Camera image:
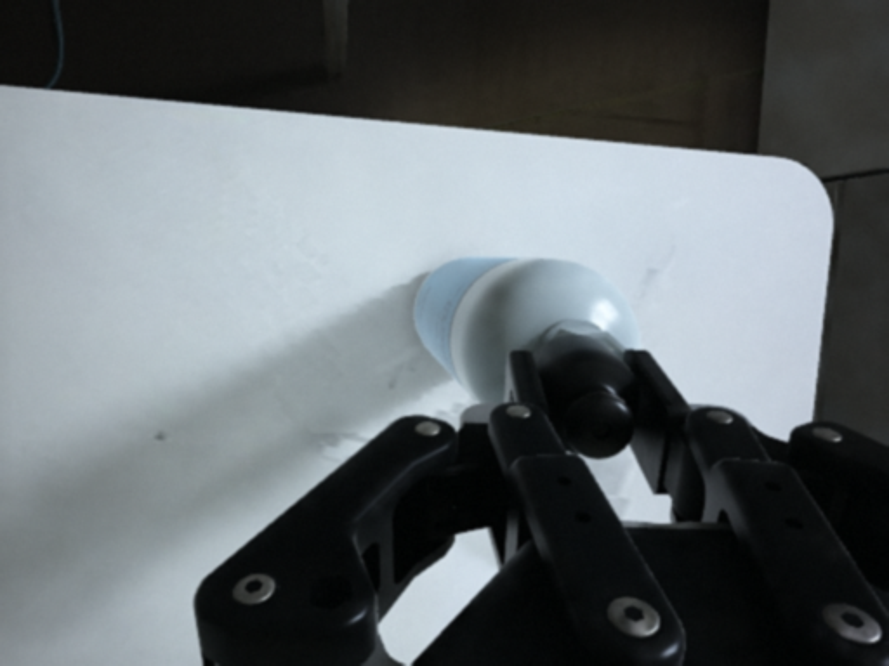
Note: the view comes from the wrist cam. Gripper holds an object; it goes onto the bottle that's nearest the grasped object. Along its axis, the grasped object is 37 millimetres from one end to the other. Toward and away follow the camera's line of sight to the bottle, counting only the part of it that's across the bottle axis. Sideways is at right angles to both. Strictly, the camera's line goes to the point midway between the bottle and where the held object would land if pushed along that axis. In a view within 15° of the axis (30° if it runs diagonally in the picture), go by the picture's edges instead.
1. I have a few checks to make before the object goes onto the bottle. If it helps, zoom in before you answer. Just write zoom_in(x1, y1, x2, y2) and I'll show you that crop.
zoom_in(480, 270, 720, 510)
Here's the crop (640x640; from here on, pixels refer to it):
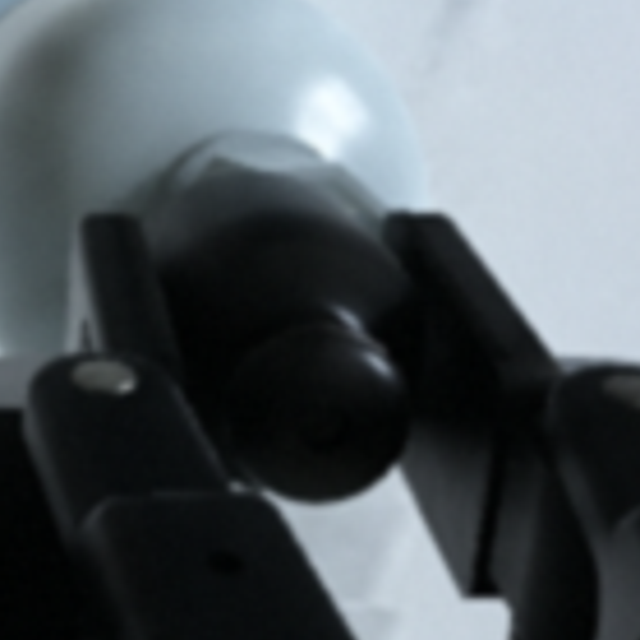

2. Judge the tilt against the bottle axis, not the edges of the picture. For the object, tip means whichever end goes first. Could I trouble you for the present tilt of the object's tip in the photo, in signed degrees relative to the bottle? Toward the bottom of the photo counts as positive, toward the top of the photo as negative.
-10°

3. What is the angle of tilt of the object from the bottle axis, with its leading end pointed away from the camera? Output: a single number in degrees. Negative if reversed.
6

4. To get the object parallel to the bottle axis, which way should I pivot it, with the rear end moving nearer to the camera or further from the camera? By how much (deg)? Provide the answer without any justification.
6° further

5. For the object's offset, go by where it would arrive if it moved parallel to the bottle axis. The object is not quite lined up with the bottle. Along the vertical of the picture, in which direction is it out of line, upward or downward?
Downward

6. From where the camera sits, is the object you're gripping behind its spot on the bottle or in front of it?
In front

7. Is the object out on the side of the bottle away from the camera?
No

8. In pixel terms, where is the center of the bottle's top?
(307, 262)

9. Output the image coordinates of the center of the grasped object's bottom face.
(246, 295)

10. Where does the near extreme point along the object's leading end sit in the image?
(131, 236)

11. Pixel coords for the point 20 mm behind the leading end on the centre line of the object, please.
(285, 360)

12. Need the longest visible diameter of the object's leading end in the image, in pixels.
265

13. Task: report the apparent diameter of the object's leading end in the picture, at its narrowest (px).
248

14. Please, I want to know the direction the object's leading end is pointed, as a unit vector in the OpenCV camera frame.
[0.02, -0.23, 0.97]

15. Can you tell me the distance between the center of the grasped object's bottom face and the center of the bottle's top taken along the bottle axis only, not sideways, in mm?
7.0

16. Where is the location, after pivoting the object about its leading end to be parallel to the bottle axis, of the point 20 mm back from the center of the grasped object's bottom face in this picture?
(323, 337)

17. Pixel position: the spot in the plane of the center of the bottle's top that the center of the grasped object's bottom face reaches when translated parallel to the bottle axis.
(223, 282)
